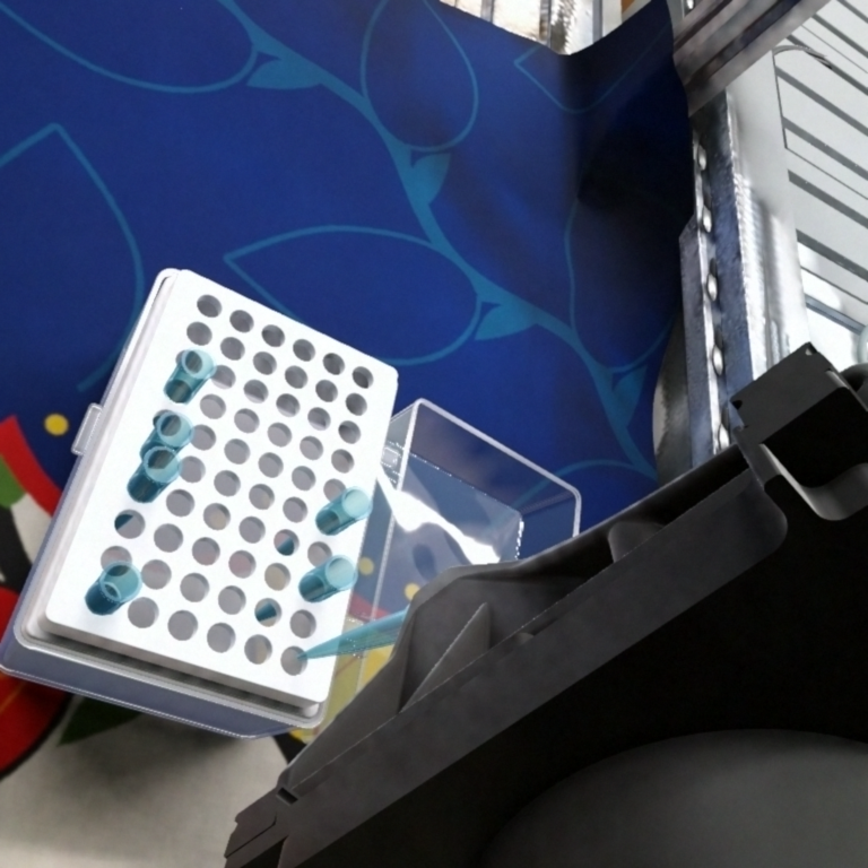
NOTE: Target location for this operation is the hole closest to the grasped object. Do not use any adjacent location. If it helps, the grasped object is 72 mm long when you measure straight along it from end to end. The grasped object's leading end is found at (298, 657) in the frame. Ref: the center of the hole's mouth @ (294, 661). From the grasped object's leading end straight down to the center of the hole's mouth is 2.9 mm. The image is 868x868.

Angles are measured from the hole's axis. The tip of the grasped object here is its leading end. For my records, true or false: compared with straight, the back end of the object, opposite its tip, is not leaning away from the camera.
False
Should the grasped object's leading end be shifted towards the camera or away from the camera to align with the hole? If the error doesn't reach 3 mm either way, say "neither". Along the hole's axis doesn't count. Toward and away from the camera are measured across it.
neither
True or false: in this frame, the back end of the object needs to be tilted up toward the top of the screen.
True
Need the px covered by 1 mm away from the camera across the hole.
3.5
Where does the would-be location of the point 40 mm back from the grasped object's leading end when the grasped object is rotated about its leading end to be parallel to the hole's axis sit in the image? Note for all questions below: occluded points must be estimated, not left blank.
(366, 627)
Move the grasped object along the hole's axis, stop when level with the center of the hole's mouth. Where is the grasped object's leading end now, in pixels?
(294, 659)
